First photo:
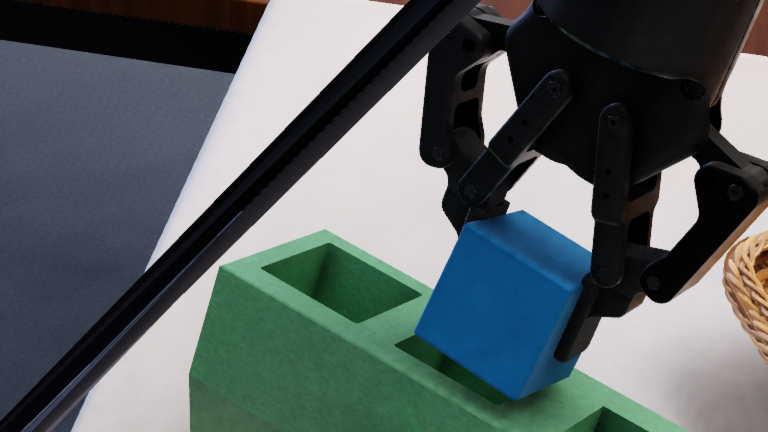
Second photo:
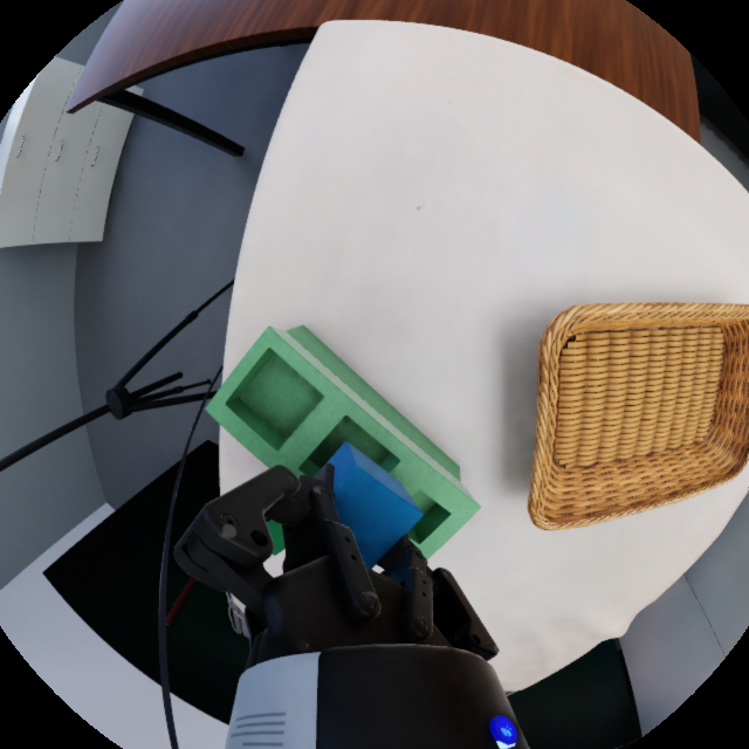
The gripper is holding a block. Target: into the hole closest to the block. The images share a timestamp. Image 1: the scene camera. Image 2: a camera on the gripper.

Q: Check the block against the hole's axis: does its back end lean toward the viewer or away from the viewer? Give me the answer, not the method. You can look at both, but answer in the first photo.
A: away
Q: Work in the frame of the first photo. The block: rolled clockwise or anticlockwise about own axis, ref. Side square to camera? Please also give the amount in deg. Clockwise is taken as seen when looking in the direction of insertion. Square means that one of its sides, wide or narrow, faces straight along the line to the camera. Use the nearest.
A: 18° clockwise
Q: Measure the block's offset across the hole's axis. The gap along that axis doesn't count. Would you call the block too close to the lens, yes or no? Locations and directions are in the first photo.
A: Yes
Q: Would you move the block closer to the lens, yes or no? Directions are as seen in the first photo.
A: No
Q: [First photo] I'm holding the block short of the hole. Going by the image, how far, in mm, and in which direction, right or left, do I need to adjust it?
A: 5 mm, left
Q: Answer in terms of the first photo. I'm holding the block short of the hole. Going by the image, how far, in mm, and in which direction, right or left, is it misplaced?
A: 5 mm, right
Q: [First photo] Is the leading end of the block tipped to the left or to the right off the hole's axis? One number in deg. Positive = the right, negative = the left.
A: -6
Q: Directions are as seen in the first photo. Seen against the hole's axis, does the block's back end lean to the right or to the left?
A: right
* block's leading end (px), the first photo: [491, 356]
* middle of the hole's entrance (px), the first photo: [477, 358]
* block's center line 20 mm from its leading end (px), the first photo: [513, 312]
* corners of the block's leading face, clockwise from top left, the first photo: [411, 333], [470, 313], [569, 378], [514, 403]
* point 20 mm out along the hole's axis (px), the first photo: [492, 314]
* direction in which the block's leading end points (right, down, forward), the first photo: [-0.39, 0.86, 0.33]
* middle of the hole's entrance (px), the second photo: [349, 465]
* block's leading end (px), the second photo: [350, 489]
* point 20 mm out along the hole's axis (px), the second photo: [348, 476]
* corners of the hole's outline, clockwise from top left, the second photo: [345, 414], [401, 460], [352, 510], [297, 468]
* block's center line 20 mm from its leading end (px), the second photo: [353, 502]
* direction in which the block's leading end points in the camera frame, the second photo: [-0.19, -0.05, 0.98]
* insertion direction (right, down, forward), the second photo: [-0.06, -0.07, 1.00]
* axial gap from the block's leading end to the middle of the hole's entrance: 9 mm
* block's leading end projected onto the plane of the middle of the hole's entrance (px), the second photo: [350, 484]
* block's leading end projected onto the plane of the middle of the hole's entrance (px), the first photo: [484, 376]
